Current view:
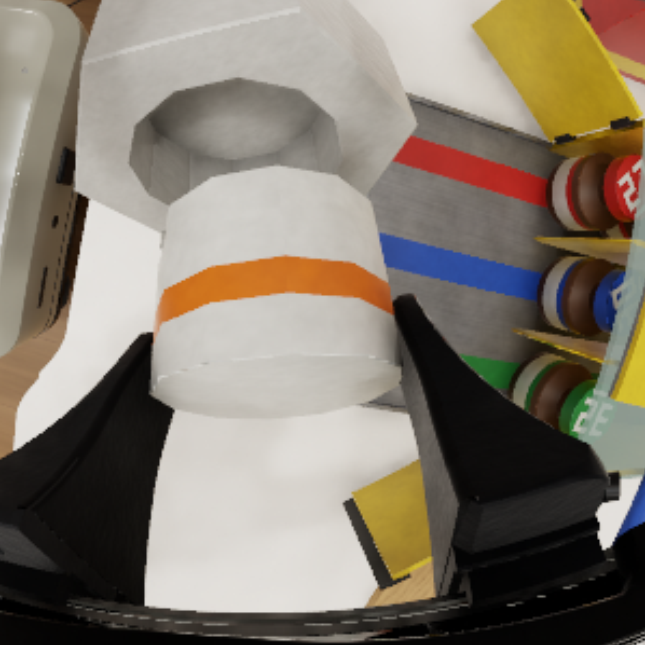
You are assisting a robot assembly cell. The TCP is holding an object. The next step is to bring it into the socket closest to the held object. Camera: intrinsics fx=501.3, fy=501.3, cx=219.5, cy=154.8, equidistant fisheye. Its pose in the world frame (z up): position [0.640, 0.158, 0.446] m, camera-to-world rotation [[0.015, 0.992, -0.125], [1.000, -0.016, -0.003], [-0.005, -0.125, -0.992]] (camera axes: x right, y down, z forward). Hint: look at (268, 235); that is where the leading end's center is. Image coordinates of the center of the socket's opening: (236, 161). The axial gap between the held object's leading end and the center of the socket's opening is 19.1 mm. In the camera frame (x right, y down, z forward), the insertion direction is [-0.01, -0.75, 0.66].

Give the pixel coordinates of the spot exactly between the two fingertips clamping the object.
(278, 352)
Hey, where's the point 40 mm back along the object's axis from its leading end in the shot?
(276, 364)
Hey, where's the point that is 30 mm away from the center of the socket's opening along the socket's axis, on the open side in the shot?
(239, 247)
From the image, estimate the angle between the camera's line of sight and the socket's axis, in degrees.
49.5°
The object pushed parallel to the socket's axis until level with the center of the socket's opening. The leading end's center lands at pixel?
(264, 184)
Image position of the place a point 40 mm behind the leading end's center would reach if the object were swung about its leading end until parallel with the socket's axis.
(277, 364)
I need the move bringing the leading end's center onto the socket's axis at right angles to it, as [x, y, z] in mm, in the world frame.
[-6.4, -9.1, 9.5]
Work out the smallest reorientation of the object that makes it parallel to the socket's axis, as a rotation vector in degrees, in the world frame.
[0, 1, 0]
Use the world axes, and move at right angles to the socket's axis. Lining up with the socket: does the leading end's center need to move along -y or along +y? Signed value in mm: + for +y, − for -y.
-9
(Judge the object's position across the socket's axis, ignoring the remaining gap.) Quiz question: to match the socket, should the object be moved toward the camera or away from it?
Toward it
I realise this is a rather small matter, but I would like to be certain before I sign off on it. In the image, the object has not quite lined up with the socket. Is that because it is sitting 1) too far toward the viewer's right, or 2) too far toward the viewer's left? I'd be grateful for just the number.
1
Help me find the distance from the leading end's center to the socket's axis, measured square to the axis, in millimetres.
15 mm
